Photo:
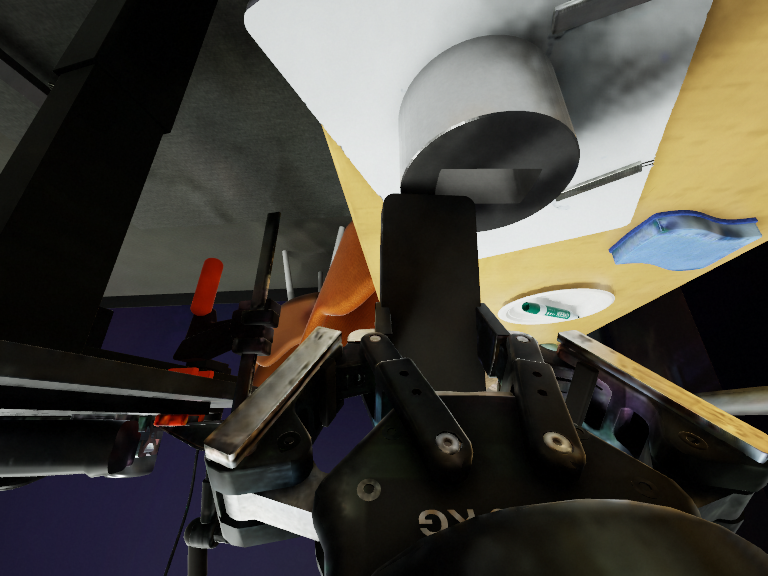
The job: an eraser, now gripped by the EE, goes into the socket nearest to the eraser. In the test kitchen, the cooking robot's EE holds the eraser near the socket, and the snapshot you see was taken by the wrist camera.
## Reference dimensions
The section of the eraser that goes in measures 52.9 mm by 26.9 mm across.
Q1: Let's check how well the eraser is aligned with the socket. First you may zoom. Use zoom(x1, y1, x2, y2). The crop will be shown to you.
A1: zoom(150, 80, 550, 480)
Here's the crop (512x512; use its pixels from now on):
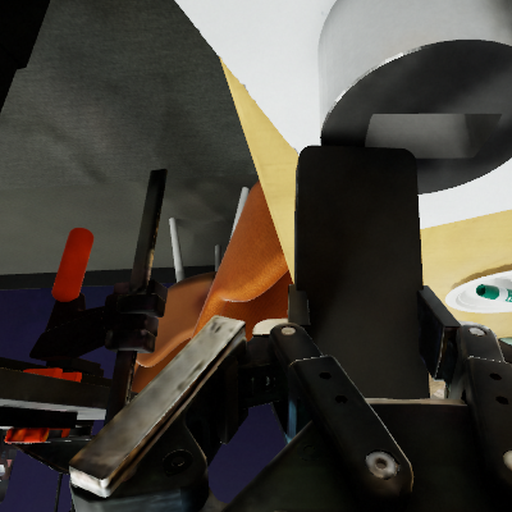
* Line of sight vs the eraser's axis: 63°
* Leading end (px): (352, 159)
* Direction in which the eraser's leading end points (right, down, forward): [0.01, -0.98, 0.22]
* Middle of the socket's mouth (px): (427, 137)
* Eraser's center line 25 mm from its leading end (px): (353, 210)
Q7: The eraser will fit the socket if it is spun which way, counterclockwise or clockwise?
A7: counterclockwise
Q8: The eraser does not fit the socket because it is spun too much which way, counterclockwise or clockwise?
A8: clockwise
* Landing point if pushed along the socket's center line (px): (351, 153)
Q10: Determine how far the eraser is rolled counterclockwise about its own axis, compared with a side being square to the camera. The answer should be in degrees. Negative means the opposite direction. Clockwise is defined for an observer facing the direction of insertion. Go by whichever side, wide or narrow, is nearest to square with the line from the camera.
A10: -11
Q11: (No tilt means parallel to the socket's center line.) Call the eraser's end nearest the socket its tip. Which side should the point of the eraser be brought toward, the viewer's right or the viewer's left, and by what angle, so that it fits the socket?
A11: The viewer's left, 4°
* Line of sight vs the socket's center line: 51°
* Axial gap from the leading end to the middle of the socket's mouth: 3 mm
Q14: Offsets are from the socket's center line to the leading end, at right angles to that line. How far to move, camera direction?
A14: 2 mm toward the camera.
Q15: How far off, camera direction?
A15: 2 mm too far from the camera.
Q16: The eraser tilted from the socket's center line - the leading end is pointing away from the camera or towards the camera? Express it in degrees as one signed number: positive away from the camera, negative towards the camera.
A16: -10
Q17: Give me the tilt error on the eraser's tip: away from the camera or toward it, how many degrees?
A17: Toward the camera, 10°
